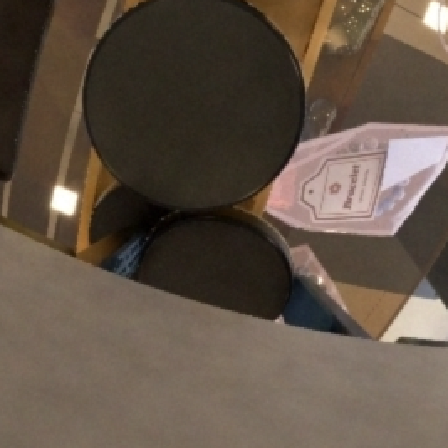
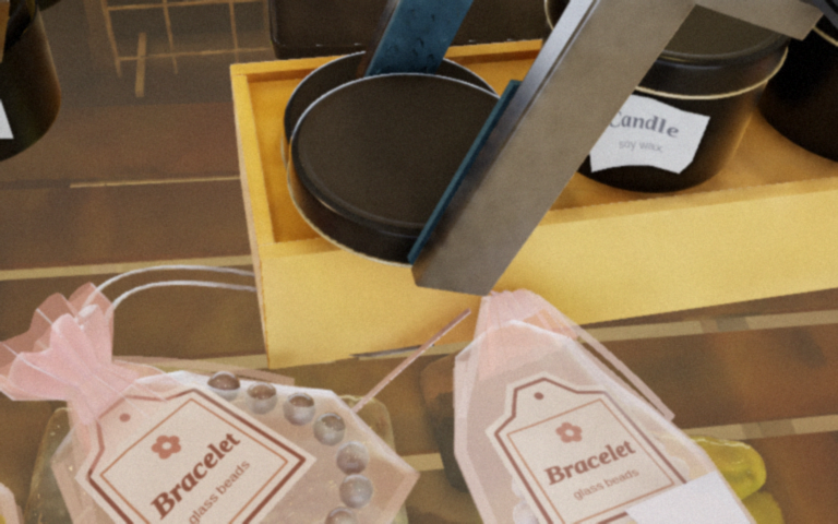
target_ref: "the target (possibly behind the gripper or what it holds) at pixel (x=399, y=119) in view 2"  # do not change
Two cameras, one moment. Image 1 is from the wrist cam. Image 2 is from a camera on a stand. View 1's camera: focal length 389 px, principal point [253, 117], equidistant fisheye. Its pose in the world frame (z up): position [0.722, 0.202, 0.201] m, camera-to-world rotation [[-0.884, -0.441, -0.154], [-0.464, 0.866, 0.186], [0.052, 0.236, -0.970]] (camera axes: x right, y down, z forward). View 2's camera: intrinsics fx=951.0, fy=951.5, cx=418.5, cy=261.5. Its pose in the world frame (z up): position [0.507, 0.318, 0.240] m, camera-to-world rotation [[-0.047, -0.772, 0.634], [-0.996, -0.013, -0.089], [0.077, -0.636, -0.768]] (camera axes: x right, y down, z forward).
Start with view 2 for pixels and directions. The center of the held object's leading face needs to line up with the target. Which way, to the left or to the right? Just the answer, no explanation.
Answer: Left
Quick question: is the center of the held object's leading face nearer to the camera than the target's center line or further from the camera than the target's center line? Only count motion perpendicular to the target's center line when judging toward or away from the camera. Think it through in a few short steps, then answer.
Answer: View 2: leading end at [416, 176], target at [399, 119]
View 1: leading end at [216, 272], target at [158, 249]
Let g be the gap along the axis, d the offset away from view 2's camera, and s the offset to the right in view 2
s ≈ 6.0 mm
In view 2 it looks -14.4 mm out along the axis: 0.75 g + 0.67 d - 0.01 s = -14.4
In view 1 it looks 26.8 mm across the axis (right is positive): -0.97 d + 0.23 s = 26.8
Solving: g = 4.3 mm, d = -26.2 mm
=> Nearer
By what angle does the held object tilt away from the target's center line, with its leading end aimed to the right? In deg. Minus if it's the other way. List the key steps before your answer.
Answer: Leading end at [416, 176]
10 mm back along its center line: [418, 146]
If it were straight, that would be at [419, 148]
The difference has a component of 0.2 px to the left
At about 3.92 px/mm, that's 0.2 / 3.92 = 0.1 mm
Its rear end leans asin(0.1 / 10) = 1° that way, so its leading end points to the right
=> 1
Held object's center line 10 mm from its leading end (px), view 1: [213, 285]
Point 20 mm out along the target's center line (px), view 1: [150, 276]
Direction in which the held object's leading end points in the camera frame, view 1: [0.01, -0.20, 0.98]
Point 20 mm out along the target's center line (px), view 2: [403, 63]
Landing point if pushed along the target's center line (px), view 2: [414, 187]
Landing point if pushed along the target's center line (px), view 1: [216, 267]
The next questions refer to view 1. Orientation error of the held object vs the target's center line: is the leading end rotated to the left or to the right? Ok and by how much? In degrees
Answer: Right, 4°
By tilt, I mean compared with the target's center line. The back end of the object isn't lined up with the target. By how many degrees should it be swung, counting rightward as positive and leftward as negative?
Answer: +4°
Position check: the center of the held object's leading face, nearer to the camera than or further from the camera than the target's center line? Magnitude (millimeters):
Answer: Further, 3.8 mm
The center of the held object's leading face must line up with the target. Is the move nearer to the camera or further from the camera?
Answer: Nearer
